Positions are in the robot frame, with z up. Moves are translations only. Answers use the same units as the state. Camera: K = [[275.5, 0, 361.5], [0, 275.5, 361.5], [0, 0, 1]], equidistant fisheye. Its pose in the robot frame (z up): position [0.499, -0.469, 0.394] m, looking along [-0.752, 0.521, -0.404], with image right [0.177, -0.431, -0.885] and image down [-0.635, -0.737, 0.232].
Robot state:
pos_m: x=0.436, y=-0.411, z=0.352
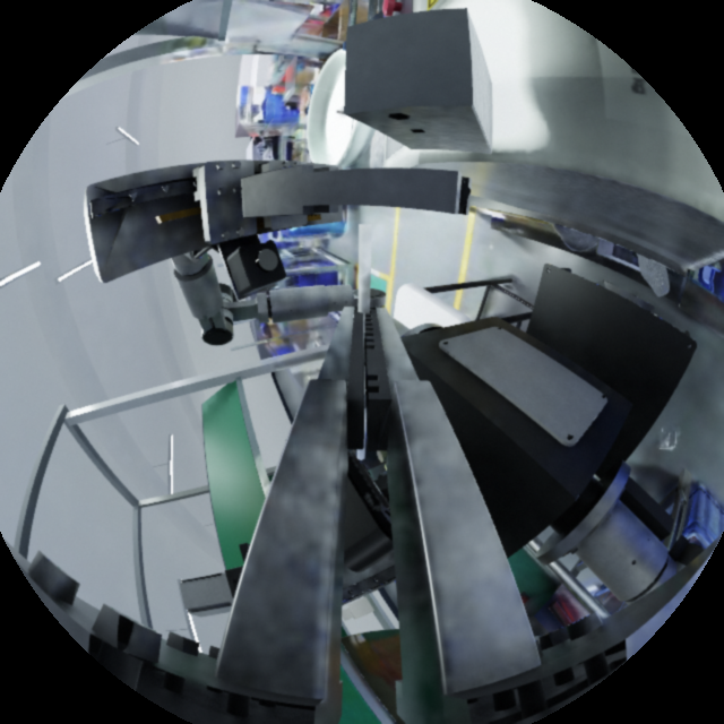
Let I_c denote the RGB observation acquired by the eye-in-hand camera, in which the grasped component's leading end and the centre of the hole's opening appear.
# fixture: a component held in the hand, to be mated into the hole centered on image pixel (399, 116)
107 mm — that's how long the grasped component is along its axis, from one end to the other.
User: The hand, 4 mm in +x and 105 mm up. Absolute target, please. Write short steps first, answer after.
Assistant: Now at x=0.436, y=-0.411, z=0.352
Move by x=0.004, y=0.000, z=0.105
x: 0.436 + 0.004 = 0.440
y: -0.411 + 0.000 = -0.411
z: 0.352 + 0.105 = 0.457
Answer: x=0.440, y=-0.411, z=0.457
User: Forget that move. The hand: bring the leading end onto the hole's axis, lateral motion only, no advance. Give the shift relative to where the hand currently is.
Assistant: x=0.001, y=-0.004, z=-0.008
